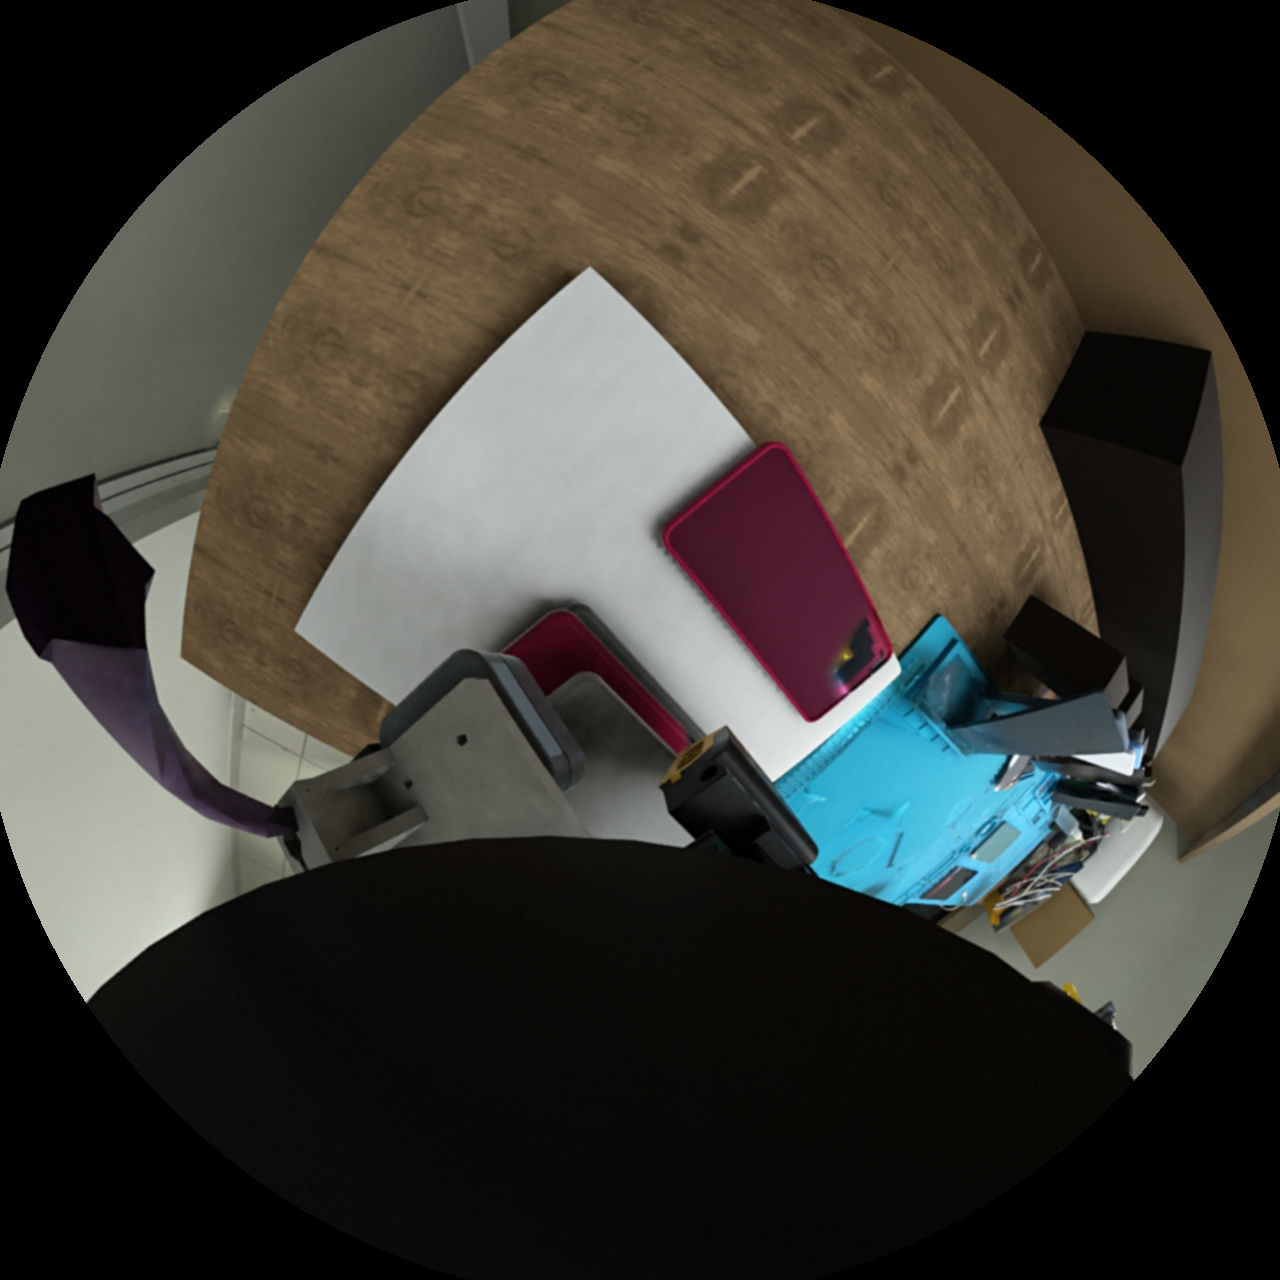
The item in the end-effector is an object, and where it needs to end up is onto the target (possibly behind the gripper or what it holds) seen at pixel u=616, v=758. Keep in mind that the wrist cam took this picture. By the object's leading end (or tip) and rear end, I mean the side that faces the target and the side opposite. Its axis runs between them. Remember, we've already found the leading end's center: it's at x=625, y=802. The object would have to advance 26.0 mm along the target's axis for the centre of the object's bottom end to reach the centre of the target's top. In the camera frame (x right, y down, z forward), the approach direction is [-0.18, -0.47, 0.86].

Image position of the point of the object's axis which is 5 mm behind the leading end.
x=628, y=810

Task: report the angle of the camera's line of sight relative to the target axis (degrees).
44°

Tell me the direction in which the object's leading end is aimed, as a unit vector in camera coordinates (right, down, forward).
[-0.26, -0.45, 0.85]

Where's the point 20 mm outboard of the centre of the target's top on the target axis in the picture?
x=622, y=786

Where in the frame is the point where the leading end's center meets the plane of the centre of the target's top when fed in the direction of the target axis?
x=617, y=764

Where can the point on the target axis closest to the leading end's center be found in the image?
x=624, y=796

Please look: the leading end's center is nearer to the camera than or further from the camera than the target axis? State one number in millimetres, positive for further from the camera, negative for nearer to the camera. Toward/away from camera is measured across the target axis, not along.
4.5

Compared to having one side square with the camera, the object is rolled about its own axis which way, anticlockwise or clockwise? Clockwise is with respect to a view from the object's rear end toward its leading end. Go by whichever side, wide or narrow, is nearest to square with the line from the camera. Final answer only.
Anticlockwise

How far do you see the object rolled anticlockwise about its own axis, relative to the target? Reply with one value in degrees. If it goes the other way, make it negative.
-1

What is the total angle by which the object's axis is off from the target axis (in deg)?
5°
